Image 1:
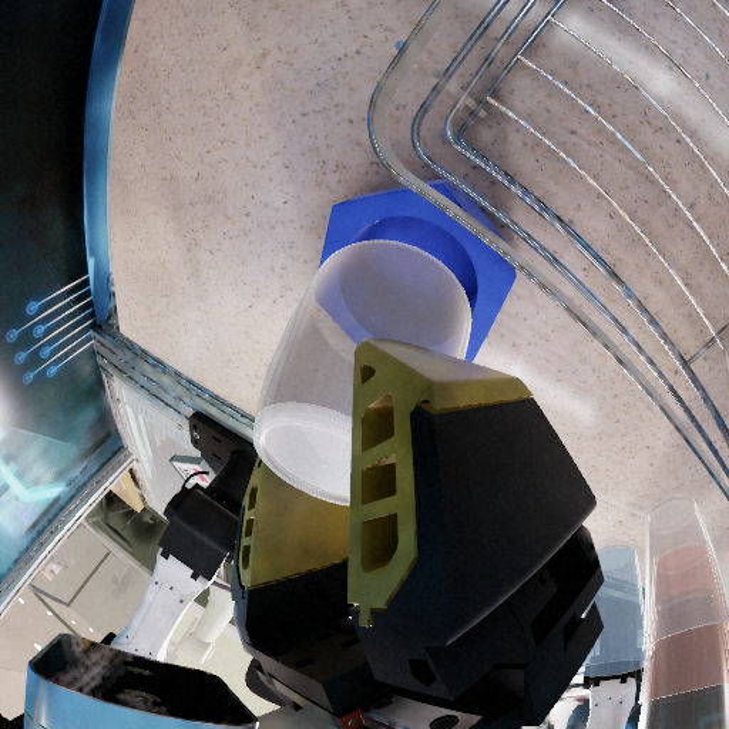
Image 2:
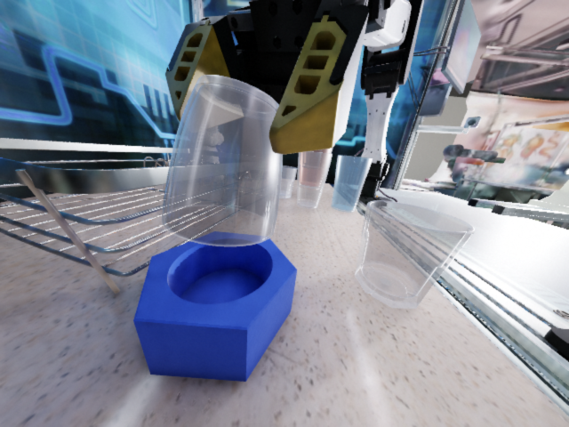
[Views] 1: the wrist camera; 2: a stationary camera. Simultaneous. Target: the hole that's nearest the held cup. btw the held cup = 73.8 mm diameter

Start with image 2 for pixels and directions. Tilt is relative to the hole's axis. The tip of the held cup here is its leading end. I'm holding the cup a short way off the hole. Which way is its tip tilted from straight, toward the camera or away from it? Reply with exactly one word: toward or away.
toward

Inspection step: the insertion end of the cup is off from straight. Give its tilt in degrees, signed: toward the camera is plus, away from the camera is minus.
2°

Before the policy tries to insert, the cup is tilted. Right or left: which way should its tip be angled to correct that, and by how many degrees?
Right, 9 degrees

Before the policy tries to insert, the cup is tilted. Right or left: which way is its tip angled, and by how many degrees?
Left, 9 degrees
